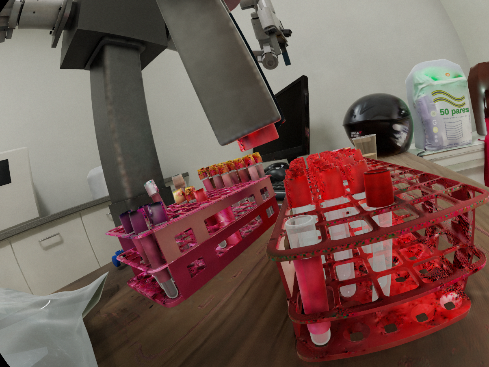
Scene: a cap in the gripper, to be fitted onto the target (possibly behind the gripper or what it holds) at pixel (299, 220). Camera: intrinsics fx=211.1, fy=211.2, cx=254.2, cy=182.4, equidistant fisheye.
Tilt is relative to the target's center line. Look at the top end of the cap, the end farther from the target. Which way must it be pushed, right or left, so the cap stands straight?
Right
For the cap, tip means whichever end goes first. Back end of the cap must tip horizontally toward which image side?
Right
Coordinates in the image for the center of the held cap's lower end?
(260, 144)
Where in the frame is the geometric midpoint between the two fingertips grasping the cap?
(257, 129)
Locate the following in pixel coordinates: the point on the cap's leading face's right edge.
(279, 137)
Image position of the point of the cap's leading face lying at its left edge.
(241, 152)
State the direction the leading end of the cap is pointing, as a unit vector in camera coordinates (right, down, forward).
[0.36, 0.92, 0.18]
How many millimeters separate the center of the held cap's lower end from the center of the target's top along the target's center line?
30.9 mm
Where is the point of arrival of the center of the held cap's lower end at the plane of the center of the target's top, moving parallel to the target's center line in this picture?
(281, 226)
